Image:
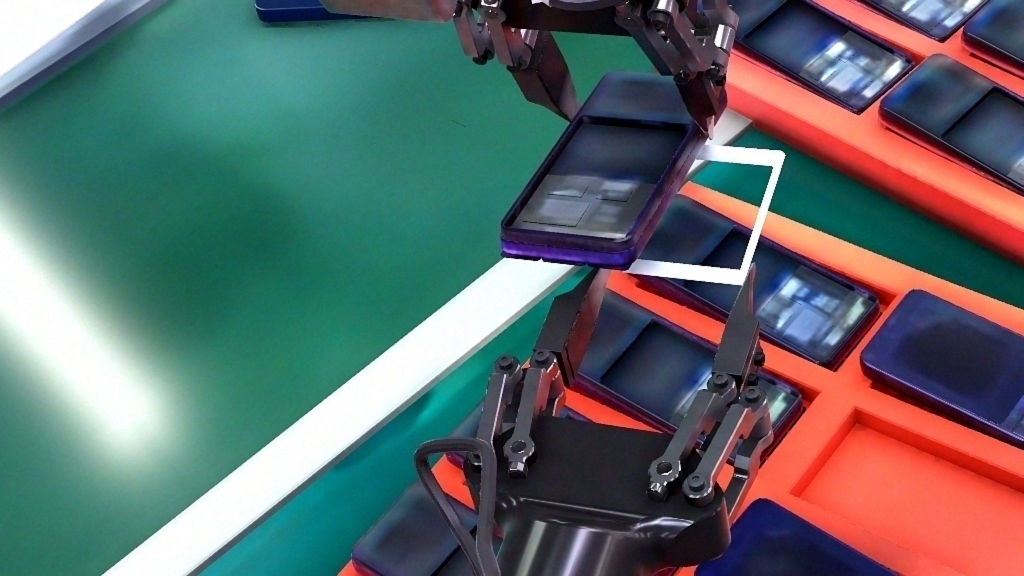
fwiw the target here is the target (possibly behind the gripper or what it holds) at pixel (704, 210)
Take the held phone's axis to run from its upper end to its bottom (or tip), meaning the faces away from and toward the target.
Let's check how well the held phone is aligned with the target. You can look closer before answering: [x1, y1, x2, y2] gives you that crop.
[420, 0, 920, 500]
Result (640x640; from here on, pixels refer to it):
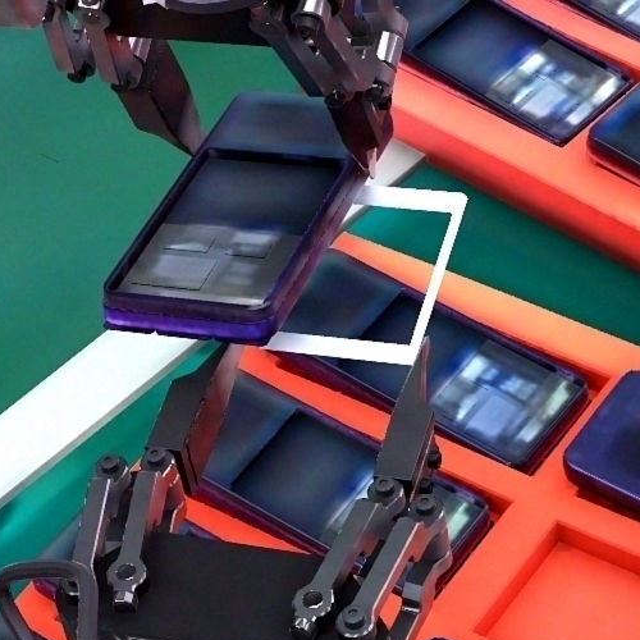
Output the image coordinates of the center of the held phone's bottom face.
(255, 225)
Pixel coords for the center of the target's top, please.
(364, 269)
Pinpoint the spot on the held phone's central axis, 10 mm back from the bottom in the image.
(252, 197)
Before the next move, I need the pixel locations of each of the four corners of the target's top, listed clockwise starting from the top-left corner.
(317, 181), (470, 193), (414, 365), (254, 348)
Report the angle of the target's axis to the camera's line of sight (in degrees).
45
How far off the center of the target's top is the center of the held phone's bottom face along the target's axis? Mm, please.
15.6 mm
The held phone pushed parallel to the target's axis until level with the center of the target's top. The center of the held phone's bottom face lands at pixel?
(263, 261)
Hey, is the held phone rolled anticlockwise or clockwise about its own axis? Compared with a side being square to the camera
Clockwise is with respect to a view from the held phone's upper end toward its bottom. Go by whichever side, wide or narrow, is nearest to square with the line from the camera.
Clockwise
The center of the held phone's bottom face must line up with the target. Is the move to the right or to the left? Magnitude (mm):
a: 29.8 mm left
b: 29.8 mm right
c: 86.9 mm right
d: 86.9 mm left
b
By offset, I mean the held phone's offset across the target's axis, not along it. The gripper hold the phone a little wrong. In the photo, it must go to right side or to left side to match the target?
Right side
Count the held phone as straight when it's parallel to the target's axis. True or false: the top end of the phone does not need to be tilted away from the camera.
True
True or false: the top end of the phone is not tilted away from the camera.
False
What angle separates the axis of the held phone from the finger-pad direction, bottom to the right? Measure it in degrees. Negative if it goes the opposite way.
0
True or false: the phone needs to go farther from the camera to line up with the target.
False
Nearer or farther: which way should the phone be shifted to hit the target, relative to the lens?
Nearer
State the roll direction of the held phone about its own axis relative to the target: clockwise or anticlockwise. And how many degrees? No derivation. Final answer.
1° clockwise
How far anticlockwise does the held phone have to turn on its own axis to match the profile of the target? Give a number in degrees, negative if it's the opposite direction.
1
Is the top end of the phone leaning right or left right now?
Right
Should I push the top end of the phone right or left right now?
Left
